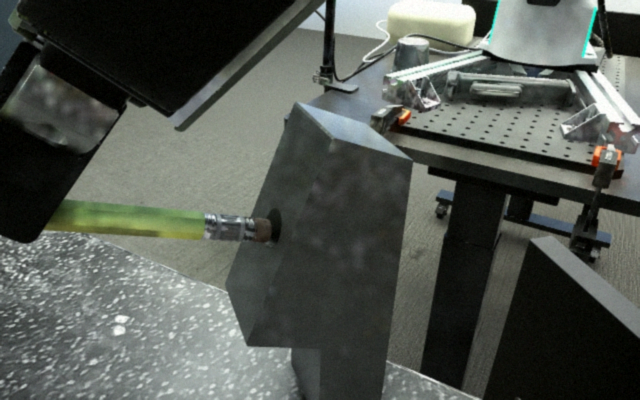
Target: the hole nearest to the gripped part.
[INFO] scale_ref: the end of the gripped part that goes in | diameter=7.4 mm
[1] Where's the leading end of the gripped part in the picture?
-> (267, 231)
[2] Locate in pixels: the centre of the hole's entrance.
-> (272, 228)
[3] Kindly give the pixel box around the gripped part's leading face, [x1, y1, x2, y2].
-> [263, 219, 272, 242]
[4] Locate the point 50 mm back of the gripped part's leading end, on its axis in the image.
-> (75, 216)
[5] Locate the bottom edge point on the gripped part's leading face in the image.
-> (266, 242)
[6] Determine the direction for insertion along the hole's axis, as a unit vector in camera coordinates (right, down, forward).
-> [0.85, 0.18, 0.50]
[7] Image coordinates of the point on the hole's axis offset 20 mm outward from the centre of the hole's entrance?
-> (206, 217)
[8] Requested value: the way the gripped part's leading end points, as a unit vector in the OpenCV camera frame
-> [0.87, 0.10, 0.48]
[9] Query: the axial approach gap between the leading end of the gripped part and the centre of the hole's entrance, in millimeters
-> 1.9 mm
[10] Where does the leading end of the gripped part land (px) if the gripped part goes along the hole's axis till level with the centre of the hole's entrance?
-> (273, 231)
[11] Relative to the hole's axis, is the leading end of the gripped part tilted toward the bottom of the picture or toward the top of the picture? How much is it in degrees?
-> Up, 4 degrees
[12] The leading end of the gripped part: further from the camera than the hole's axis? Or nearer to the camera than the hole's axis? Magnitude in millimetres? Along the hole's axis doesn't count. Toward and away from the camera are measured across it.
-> Nearer, 1.5 mm
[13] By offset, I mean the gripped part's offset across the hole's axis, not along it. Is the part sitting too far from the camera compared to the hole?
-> No
